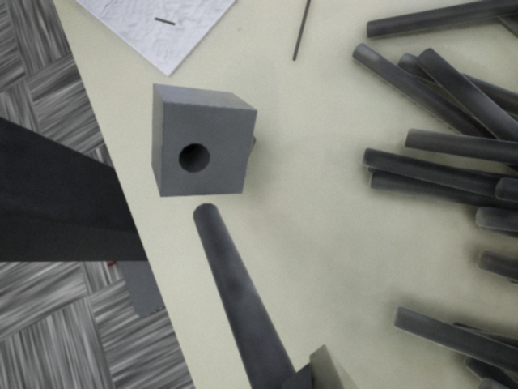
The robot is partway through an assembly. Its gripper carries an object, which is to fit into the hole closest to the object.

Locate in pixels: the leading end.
(205, 212)
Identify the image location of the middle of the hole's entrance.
(194, 158)
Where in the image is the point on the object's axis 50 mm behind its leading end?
(243, 304)
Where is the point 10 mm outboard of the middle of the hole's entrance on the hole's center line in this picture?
(200, 168)
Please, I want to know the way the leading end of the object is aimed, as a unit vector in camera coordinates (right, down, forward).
[-0.37, -0.50, 0.78]
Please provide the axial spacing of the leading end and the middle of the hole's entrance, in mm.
12.0 mm
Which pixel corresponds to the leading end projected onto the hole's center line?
(201, 170)
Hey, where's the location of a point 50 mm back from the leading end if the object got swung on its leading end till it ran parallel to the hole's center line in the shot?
(248, 303)
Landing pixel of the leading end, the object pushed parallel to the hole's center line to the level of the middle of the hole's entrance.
(198, 198)
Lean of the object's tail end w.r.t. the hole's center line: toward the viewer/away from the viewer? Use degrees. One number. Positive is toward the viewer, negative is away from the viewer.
0.8
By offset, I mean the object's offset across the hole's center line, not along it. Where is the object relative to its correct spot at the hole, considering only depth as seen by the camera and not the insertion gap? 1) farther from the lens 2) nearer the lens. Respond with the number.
1
